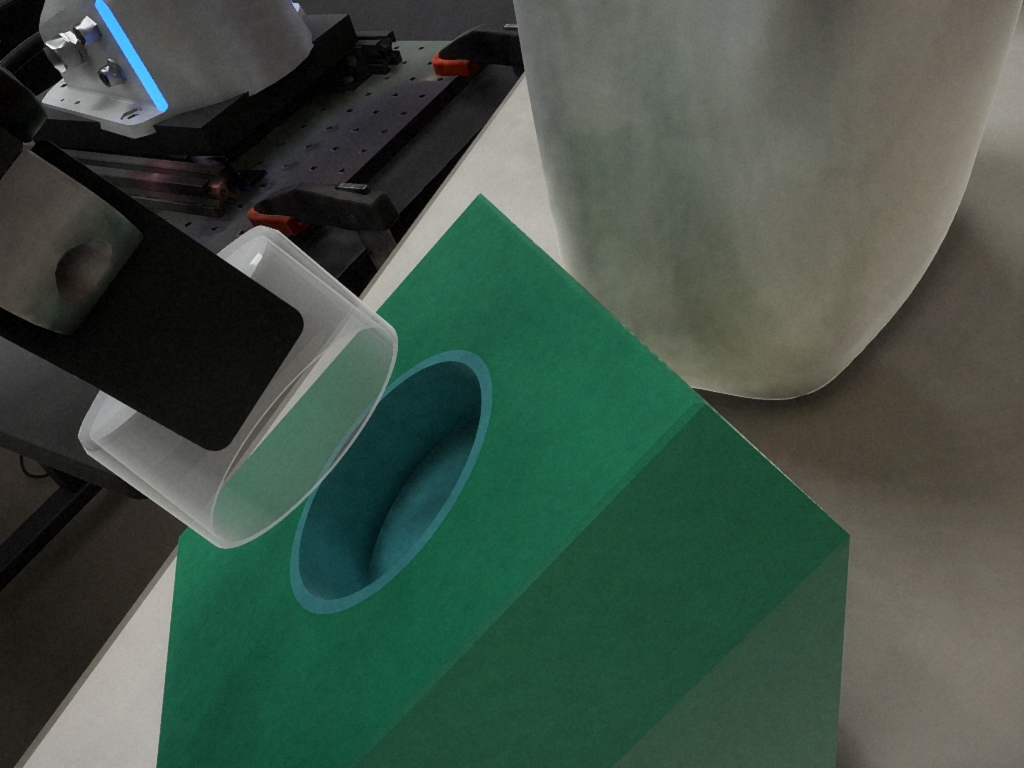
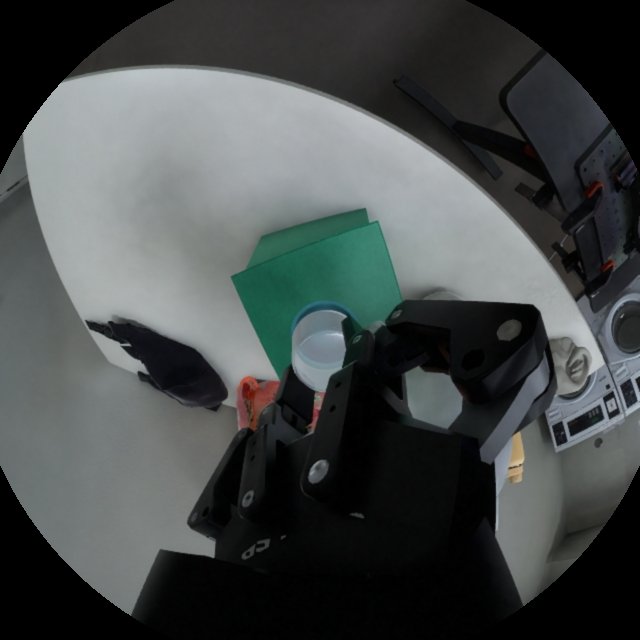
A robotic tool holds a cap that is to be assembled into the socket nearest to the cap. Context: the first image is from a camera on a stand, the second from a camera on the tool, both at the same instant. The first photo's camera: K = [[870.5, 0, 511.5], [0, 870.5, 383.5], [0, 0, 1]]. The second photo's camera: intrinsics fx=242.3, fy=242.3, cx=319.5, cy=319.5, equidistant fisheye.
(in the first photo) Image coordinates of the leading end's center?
(302, 430)
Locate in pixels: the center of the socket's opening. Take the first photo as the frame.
(385, 473)
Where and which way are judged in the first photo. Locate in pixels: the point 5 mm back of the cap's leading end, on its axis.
(278, 412)
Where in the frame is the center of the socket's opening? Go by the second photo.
(325, 335)
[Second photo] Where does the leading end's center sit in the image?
(326, 342)
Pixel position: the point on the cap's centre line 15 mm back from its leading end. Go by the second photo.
(327, 353)
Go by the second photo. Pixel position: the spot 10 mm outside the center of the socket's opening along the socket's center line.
(325, 340)
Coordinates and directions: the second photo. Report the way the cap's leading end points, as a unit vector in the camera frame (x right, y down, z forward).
[-0.04, -0.38, 0.93]
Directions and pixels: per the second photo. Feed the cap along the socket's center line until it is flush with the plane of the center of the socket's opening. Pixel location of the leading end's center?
(326, 332)
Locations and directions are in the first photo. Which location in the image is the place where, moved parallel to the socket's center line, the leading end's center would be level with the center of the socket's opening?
(378, 478)
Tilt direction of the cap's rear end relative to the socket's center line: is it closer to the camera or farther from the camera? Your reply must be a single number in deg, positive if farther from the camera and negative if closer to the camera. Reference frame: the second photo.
3
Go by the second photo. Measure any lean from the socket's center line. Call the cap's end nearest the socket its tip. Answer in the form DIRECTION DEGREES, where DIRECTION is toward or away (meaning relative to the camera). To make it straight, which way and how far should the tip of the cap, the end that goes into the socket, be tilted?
away 3
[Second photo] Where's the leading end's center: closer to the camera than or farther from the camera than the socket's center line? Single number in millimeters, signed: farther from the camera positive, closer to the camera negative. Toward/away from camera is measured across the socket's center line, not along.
-2.0
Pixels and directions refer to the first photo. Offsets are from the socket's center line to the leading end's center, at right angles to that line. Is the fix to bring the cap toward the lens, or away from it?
Toward the lens, 1.4 mm.
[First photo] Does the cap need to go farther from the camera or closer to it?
Closer to the camera, by 1.4 mm.
